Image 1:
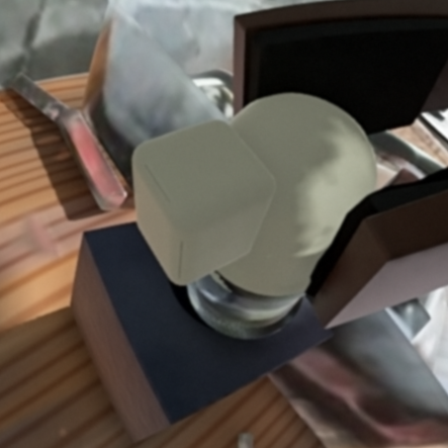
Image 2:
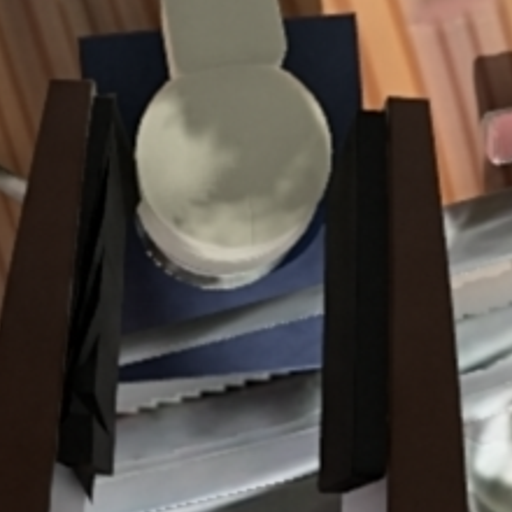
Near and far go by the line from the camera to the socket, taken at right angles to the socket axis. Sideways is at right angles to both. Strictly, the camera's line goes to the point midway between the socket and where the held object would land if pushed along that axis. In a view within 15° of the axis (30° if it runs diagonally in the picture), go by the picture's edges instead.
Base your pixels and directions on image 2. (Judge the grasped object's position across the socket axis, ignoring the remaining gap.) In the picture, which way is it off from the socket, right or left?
left

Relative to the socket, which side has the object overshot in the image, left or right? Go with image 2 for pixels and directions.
Left

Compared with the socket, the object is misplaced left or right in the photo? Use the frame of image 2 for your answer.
Left

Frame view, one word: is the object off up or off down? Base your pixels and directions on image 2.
down

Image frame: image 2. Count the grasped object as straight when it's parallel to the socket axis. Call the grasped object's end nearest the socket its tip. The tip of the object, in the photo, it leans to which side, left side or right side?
left

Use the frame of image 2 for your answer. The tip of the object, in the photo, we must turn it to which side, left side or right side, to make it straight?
right

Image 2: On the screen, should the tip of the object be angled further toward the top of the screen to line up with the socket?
Yes
